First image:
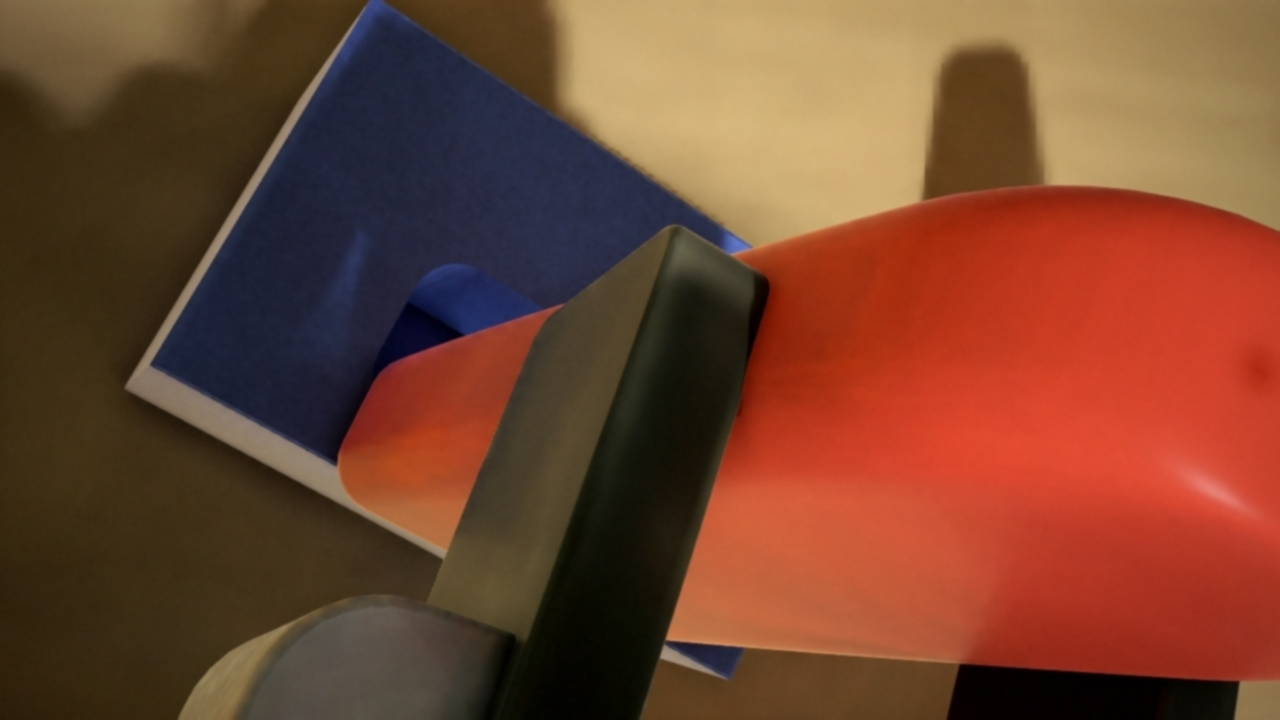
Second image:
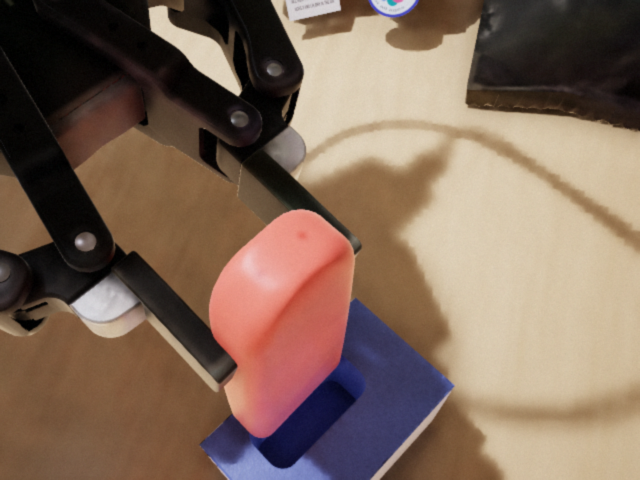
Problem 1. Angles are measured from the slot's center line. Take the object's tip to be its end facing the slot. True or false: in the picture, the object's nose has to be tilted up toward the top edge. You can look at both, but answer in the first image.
True

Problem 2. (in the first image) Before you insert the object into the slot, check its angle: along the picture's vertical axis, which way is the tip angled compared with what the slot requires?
Down

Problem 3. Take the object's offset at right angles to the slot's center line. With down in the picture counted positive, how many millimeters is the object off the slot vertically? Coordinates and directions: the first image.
9.8 mm

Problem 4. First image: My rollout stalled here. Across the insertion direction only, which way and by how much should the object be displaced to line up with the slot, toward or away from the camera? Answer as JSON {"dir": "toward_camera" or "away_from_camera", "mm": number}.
{"dir": "away_from_camera", "mm": 6.0}

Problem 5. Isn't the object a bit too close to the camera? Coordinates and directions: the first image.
Yes

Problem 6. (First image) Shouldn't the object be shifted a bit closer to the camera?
No

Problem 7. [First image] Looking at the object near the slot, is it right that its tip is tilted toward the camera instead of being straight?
Yes

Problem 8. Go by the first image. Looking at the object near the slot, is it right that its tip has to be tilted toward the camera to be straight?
No

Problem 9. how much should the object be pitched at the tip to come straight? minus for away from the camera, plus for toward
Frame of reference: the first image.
-2.9°
